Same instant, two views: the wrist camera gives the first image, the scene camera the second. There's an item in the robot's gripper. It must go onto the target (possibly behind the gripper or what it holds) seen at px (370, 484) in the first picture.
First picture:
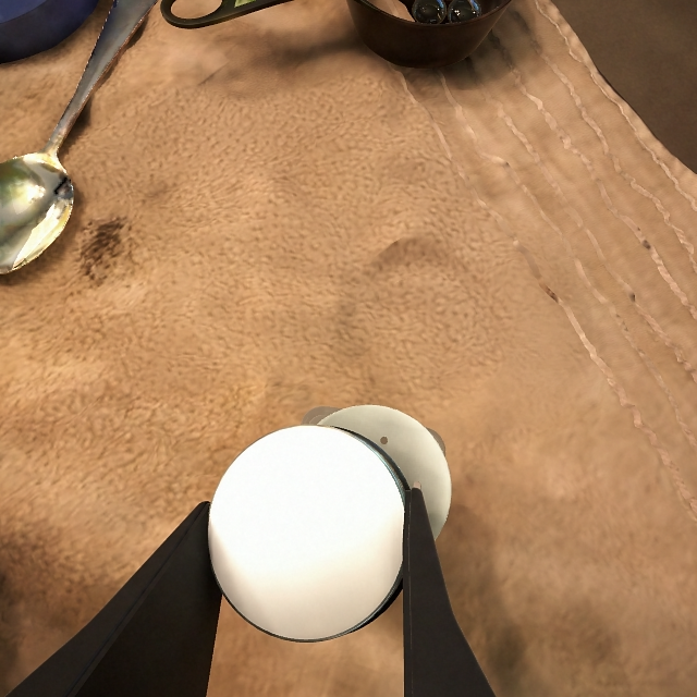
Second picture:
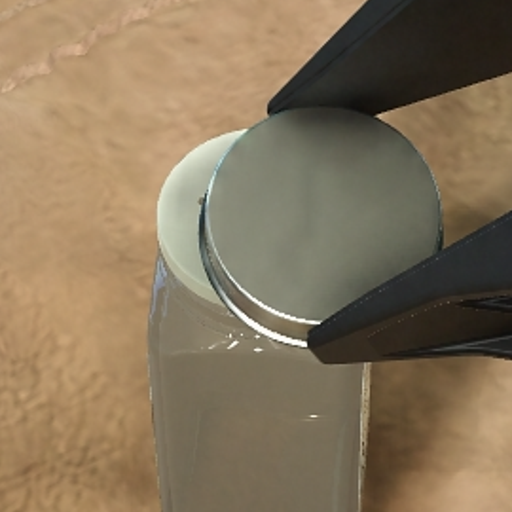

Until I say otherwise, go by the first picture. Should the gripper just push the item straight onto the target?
No. Tilt the item's tail end 13 degrees right, pivoting on its leading end. Move the item 13 mm right and 10 mm up in the image. Then push it straight on.
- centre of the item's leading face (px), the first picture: (316, 527)
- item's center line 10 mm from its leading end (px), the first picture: (304, 528)
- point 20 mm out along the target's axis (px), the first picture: (379, 477)
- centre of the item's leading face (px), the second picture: (321, 234)
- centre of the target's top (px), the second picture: (261, 210)
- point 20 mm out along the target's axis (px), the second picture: (259, 146)
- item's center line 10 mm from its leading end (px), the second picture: (324, 213)
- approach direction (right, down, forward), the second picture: [-0.03, 0.64, 0.76]
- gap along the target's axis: 9 mm
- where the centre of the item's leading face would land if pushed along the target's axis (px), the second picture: (321, 262)
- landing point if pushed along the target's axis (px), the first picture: (316, 527)
